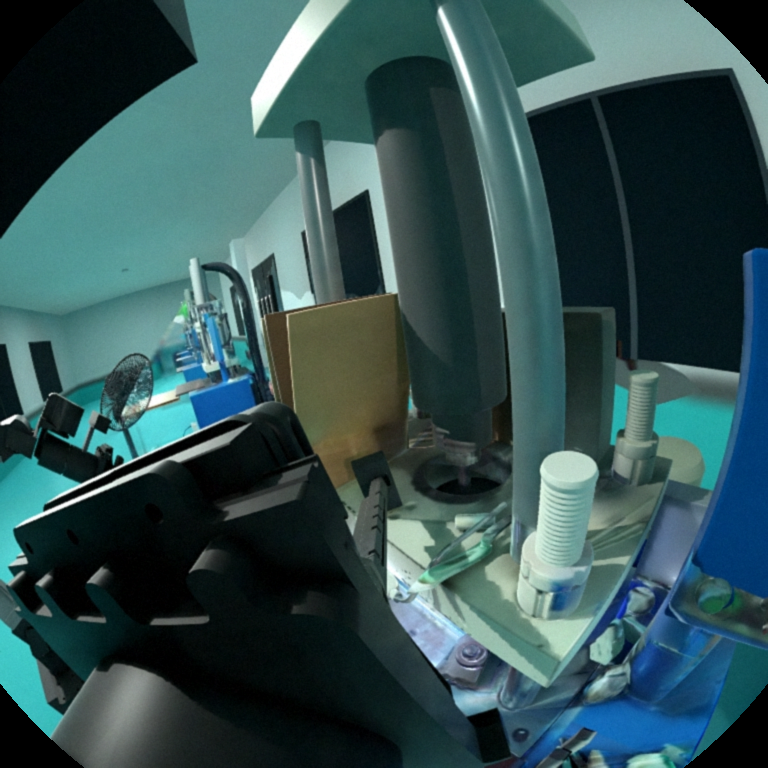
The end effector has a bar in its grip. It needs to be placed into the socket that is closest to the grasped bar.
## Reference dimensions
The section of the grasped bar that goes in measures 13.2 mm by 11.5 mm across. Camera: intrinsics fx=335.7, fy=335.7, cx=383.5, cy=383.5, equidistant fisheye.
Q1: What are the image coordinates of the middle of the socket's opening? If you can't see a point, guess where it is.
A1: (382, 481)

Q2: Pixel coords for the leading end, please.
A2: (379, 484)

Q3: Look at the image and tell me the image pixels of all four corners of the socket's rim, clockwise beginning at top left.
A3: (373, 477), (386, 473), (391, 485), (378, 489)

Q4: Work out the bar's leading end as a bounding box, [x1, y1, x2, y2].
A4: [371, 476, 387, 492]

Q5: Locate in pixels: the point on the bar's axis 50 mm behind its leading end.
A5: (377, 499)

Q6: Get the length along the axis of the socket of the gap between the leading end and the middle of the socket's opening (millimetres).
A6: 9.1 mm

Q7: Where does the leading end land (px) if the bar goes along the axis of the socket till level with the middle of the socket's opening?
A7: (377, 479)

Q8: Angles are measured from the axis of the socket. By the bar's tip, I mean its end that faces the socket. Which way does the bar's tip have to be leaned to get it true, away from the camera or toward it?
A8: Toward

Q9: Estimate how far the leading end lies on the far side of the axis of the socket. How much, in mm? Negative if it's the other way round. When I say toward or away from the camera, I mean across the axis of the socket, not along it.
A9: -4.1

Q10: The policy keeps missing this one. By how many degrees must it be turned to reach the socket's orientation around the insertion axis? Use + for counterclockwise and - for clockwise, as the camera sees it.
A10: -12°

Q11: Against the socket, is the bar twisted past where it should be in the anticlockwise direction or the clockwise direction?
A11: anticlockwise

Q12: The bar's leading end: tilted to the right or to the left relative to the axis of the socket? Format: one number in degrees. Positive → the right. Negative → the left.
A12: +6

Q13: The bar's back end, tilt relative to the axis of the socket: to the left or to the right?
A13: Left

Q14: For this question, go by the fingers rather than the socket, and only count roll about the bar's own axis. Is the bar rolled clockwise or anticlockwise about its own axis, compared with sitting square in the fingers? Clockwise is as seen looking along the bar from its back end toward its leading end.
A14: Anticlockwise
